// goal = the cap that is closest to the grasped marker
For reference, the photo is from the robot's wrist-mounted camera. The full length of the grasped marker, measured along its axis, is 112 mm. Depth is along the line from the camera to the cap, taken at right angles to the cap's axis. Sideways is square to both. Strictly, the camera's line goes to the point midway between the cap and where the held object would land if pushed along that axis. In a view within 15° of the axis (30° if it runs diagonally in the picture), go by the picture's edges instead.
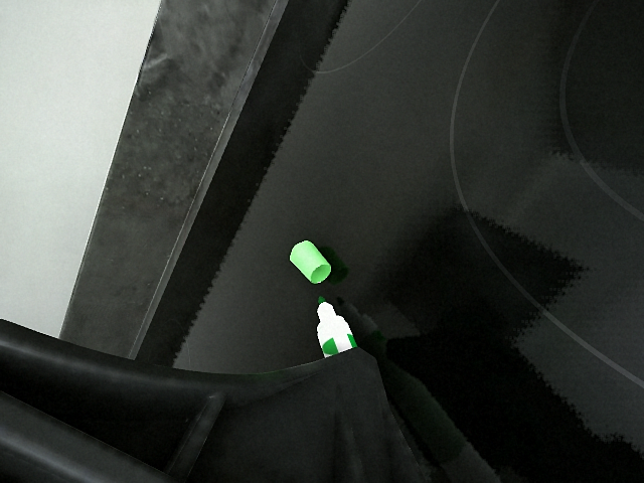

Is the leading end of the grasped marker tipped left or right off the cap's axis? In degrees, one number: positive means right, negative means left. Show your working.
Leading end at [320, 296]
30 mm back along its center line: [337, 342]
If it were straight, that would be at [351, 335]
The difference has a component of 14.8 px left
At about 1.94 px/mm, that's 14.8 / 1.94 = 7.6 mm
Its back end leans asin(7.6 / 30) = 15° that way, so its leading end points right
So: 15

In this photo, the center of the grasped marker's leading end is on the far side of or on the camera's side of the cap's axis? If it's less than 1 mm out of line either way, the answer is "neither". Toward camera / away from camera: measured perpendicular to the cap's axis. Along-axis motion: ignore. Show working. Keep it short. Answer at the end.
Leading end at [320, 296], cap at [320, 273]
Gap along the axis ≈ 8.3 mm
Pushed straight in, it lands at [313, 288]
Its miss has a component of 6.0 px away from the camera
Scale that way ≈ 0.91 px/mm
Offset = 6.0 / 0.91 = 6.6 mm
So: Far side

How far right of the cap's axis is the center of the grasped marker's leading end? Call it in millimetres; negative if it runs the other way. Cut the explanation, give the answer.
-9.3
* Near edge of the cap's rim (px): [316, 268]
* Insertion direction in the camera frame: [-0.55, -0.53, 0.65]
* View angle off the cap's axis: 55°
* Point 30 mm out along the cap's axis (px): [351, 308]
